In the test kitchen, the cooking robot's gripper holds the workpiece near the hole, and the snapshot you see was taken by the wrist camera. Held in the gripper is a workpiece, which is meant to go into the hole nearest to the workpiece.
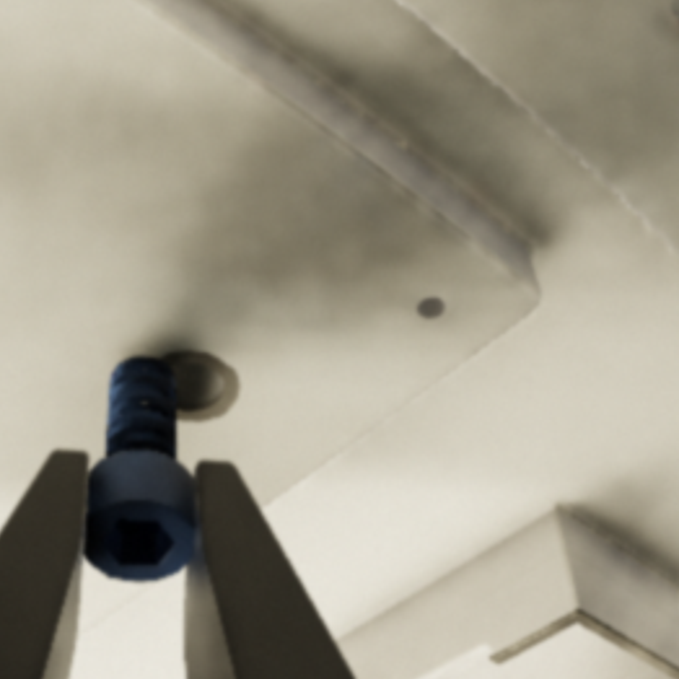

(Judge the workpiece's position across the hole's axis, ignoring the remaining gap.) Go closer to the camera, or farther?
Farther.
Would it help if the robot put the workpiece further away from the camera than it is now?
Yes
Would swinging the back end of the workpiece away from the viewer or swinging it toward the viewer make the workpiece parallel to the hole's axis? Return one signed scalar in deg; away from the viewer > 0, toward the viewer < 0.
8
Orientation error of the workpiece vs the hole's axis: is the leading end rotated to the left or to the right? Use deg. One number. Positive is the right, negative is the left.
-1
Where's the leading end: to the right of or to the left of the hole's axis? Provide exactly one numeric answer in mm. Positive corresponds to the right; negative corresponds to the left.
-5.8
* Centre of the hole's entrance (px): (189, 387)
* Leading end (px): (142, 379)
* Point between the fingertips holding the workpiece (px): (127, 486)
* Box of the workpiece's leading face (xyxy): [109, 352, 175, 405]
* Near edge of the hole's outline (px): (190, 362)
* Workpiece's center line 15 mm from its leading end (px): (140, 459)
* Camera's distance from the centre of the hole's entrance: 14.6 cm
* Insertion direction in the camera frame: [0.03, -0.76, 0.65]
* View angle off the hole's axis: 46 degrees
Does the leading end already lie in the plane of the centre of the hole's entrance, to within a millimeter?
Yes
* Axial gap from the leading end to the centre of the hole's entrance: 1.0 mm
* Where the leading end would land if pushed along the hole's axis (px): (143, 373)
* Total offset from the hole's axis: 6.3 mm
